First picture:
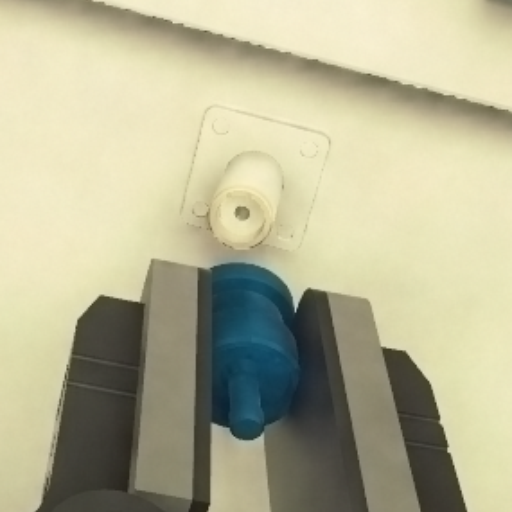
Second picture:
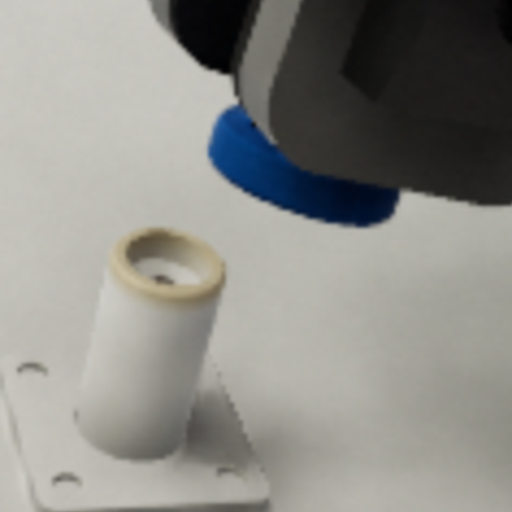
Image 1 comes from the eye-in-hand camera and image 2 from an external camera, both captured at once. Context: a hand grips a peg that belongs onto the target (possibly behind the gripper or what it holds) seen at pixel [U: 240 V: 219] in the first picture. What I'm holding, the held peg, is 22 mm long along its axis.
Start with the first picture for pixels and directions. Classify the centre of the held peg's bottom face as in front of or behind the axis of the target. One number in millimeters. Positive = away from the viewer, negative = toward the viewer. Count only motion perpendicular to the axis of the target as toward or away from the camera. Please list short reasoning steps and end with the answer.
The first picture: leading end at [236, 305], target at [240, 219]
The second picture: leading end at [298, 187], target at [169, 258]
Let g be the gap along the axis, d the offset away from the first picture's camera, and s the offset to the right in the first picture
s ≈ 2.1 mm
In the first picture it looks 10.3 mm out along the axis: 0.37 g + 0.93 d - 0.02 s = 10.3
In the second picture it looks 6.9 mm out along the axis: 0.83 g + 0.23 d + 0.51 s = 6.9
Solving: g = 4.4 mm, d = 9.4 mm
Answer: 9.4

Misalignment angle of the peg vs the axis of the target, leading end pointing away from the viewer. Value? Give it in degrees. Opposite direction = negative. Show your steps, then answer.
Leading end at [236, 305]
20 mm back along its center line: [244, 418]
If it were straight, that would be at [217, 386]
The difference has a component of 26.8 px away from the viewer
At about 8.19 px/mm, that's 26.8 / 8.19 = 3.3 mm
Its back end leans asin(3.3 / 20) = 9° that way, so its leading end points toward the viewer
Answer: -9

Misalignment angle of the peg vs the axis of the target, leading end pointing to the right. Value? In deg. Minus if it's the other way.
-11
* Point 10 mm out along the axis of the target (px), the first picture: [232, 250]
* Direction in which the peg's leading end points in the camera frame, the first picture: [0.00, -0.50, 0.86]
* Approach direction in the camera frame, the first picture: [0.15, -0.32, 0.94]
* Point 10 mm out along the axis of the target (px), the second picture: [197, 135]
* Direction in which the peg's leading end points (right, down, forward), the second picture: [-0.26, 0.91, 0.32]
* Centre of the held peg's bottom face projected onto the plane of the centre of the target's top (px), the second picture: [284, 239]
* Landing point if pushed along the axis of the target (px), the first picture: [239, 290]

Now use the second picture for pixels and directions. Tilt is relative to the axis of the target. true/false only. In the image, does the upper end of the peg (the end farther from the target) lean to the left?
false

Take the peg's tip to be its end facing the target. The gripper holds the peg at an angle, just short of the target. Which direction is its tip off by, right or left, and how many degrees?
Left, 4 degrees
